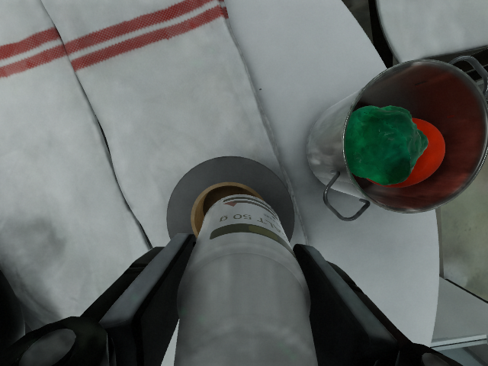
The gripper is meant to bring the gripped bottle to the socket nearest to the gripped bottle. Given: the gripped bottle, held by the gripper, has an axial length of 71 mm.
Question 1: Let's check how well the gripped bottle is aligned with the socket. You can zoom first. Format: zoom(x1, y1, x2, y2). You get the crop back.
zoom(100, 126, 340, 366)
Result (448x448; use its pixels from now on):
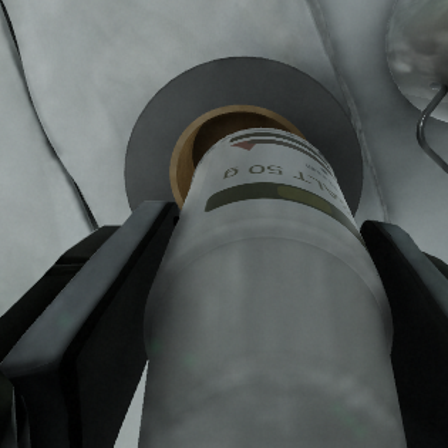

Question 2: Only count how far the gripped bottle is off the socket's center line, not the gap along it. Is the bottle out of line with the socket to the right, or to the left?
right

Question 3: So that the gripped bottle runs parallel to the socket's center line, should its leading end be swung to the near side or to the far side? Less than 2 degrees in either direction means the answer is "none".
far side

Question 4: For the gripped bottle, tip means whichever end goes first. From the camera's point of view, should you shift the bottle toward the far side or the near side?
The far side
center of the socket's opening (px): (244, 177)
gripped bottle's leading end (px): (265, 197)
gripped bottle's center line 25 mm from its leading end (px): (266, 244)
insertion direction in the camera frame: [-0.02, -0.11, 0.99]
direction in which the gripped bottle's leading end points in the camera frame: [-0.02, -0.16, 0.99]
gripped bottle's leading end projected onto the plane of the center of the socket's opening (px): (265, 176)
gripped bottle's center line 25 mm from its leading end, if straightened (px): (266, 239)
